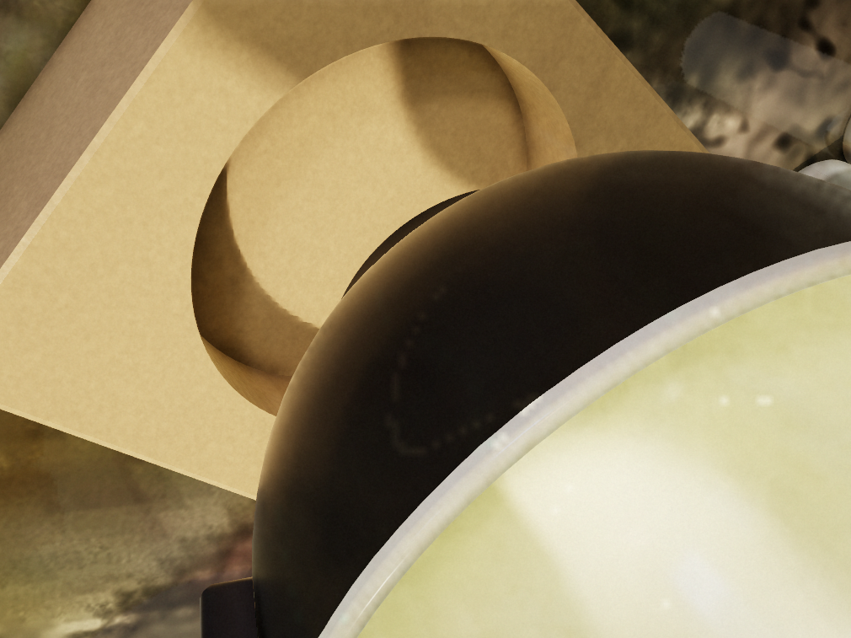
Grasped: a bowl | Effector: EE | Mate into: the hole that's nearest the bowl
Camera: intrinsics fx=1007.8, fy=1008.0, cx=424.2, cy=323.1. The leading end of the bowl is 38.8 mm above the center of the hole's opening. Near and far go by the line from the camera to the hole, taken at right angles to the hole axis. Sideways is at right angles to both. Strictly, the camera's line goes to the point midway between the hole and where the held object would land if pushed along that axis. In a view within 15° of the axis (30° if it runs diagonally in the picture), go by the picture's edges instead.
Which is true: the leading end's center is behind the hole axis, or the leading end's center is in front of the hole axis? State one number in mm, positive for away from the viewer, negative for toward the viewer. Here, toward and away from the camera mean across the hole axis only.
-11.5
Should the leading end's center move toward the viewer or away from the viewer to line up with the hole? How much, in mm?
away, 11.5 mm
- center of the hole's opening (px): (402, 251)
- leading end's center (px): (467, 316)
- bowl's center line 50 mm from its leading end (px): (631, 524)
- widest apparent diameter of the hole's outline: 435 px
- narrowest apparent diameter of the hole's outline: 337 px
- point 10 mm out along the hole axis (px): (424, 273)
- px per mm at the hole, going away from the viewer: 3.7
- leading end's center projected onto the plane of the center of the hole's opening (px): (370, 220)
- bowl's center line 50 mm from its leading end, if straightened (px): (651, 496)
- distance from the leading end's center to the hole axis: 11.5 mm
